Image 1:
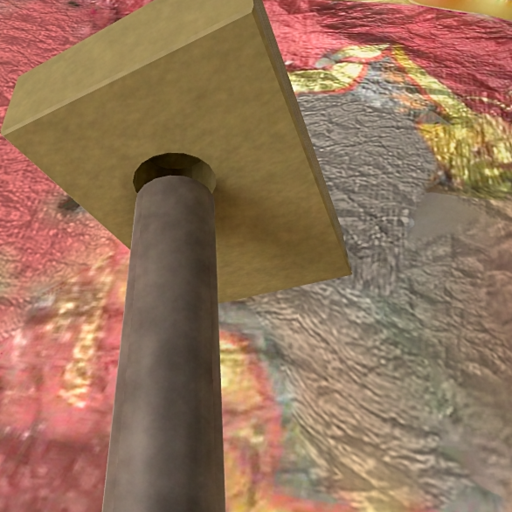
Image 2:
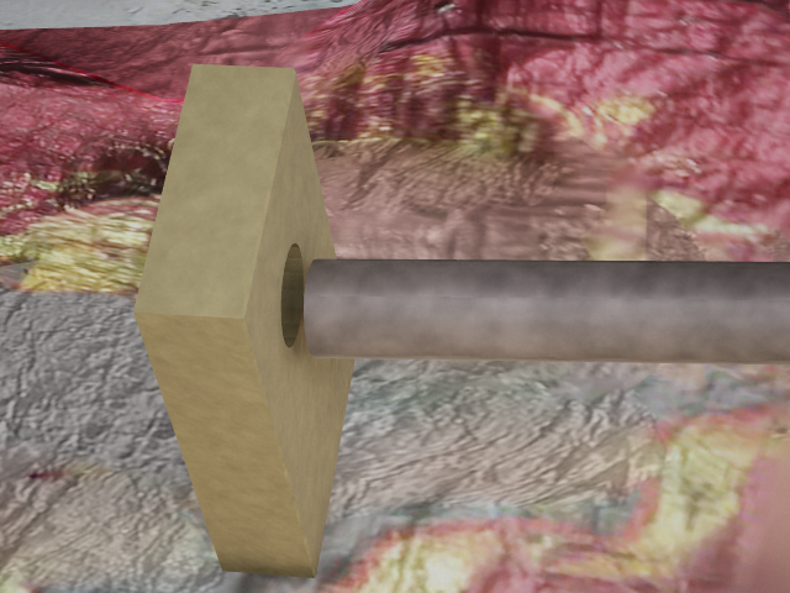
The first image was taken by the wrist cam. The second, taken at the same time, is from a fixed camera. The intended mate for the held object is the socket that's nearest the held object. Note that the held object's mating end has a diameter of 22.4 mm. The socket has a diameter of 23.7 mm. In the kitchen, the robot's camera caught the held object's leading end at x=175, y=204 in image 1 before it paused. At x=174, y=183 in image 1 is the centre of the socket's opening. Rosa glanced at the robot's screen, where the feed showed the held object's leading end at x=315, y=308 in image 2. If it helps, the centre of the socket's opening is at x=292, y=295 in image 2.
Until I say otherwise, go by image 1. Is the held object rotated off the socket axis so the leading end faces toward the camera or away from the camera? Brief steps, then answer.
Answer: If it were straight, the held object would be seen about 51° from end-on
It's seen about 47° from end-on
Its back end leans 51 - 47 = 4° toward the camera, so its leading end points away from the camera
=> Away
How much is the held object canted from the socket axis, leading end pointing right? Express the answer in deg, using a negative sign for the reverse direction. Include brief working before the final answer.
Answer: Leading end at x=175, y=204
50 mm back along its center line: x=168, y=375
If it were straight, that would be at x=172, y=380
The difference has a component of 3.9 px left
At about 4.59 px/mm, that's 3.9 / 4.59 = 0.8 mm
Its back end leans asin(0.8 / 50) = 1° that way, so its leading end points right
=> 1
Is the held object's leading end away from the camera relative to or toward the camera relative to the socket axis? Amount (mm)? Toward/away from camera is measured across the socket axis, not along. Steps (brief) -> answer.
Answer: Image 1: leading end at x=175, y=204, socket at x=174, y=183
Image 2: leading end at x=315, y=308, socket at x=292, y=295
Let g be the gap along the axis, d the offset away from image 1's camera, and s the offset to the right in image 1
s ≈ 0.3 mm
In image 1 it looks 5.9 mm out along the axis: 0.74 g + 0.67 d = 5.9
In image 2 it looks 2.6 mm across the axis (down is positive): 0.89 d - 0.46 s = 2.6
Solving: g = 5.2 mm, d = 3.1 mm
=> Away, 3.1 mm
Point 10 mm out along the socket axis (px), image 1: x=174, y=211
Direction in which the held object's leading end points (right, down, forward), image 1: [0.03, -0.81, 0.59]
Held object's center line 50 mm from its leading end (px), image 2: x=535, y=310
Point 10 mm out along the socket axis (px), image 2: x=336, y=297
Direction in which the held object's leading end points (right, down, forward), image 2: [-0.98, -0.01, 0.21]
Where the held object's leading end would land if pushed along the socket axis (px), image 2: x=293, y=307
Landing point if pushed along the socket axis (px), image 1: x=175, y=190
